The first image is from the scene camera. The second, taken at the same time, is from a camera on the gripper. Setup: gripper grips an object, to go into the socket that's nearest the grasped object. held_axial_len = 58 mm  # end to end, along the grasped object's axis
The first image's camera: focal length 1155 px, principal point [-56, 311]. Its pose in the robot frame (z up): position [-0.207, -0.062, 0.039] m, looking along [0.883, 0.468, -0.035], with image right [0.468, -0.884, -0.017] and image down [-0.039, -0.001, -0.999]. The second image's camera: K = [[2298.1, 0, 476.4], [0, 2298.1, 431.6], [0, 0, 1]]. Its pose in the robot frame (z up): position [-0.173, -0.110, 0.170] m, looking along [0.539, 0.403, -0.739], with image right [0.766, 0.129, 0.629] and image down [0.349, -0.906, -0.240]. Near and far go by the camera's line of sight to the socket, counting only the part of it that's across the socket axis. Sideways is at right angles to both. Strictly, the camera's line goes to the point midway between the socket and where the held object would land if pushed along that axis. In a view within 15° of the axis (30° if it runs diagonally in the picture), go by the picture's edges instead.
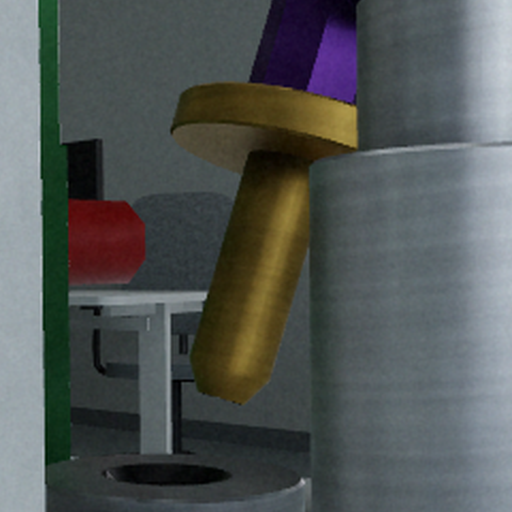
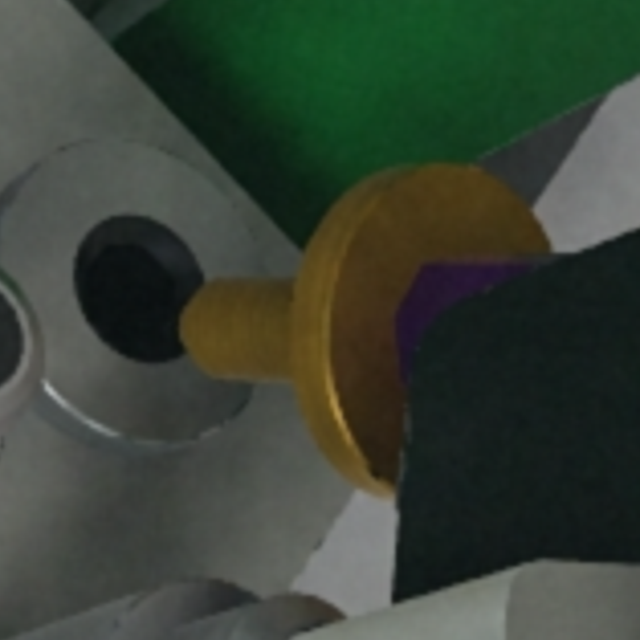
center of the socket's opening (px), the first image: [166, 473]
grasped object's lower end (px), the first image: [220, 398]
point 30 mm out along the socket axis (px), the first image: [162, 167]
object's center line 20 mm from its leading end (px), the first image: [277, 202]
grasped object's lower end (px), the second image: [202, 327]
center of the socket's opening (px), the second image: [142, 288]
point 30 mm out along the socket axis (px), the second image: [362, 168]
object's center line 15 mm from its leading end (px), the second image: [330, 331]
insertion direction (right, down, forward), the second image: [-0.63, 0.24, 0.74]
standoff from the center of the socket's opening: 7 mm
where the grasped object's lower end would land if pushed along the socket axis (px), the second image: [152, 352]
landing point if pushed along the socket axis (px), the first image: [221, 473]
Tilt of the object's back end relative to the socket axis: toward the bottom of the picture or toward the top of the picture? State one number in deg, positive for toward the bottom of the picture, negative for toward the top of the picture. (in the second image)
17
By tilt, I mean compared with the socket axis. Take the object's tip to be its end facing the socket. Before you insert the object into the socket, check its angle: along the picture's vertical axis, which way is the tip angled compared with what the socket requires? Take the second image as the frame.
Up
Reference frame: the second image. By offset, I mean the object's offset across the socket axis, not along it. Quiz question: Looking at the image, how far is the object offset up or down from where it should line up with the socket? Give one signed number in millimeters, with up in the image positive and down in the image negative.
-5 mm
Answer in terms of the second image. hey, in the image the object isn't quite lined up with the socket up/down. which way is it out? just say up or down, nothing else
down
